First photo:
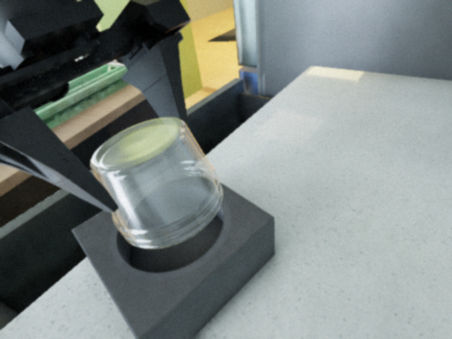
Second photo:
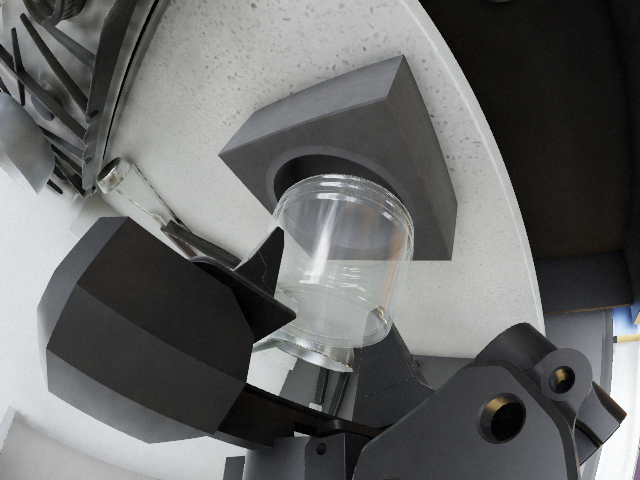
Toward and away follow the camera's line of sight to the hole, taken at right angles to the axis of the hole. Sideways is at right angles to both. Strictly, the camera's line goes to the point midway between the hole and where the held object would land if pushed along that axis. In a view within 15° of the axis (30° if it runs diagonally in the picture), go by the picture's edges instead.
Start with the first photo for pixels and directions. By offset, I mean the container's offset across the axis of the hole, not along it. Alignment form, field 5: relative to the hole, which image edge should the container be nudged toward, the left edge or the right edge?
Left edge

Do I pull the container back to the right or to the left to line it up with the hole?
left

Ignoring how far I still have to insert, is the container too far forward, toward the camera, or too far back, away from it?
It's too far back.

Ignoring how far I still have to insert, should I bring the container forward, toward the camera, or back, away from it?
I should bring it forward.

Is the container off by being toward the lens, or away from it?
Away from the lens, 6.2 mm.

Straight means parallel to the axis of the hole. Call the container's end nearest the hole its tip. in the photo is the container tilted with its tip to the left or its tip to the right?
right

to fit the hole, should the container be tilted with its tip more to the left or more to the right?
left

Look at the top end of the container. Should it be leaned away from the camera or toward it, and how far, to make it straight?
Toward the camera, 8.3 degrees
